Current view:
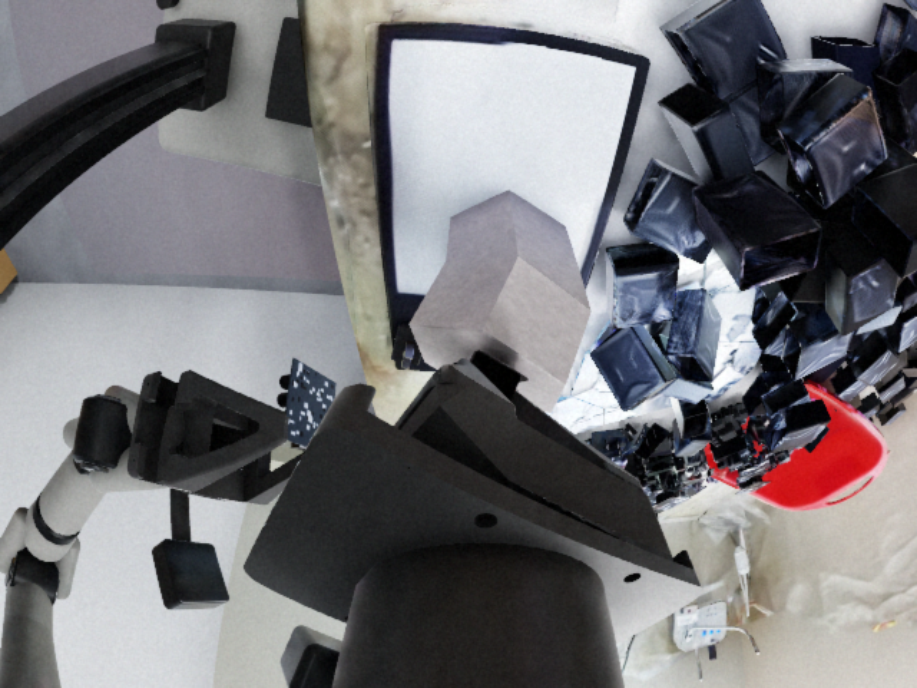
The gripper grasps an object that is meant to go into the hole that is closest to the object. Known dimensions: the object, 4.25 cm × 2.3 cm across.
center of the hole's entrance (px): (484, 372)
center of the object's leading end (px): (484, 372)
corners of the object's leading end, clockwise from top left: (452, 370), (477, 347), (524, 374), (490, 391)
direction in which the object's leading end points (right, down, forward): [0.43, -0.82, 0.37]
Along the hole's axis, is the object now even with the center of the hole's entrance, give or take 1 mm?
yes
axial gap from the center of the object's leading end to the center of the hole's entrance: 0.8 mm
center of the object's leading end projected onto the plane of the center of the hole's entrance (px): (485, 370)
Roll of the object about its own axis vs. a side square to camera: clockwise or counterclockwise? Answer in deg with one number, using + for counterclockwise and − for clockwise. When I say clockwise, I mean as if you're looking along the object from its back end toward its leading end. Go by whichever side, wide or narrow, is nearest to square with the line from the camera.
-11
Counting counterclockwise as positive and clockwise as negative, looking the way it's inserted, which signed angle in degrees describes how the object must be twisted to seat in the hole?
-8°
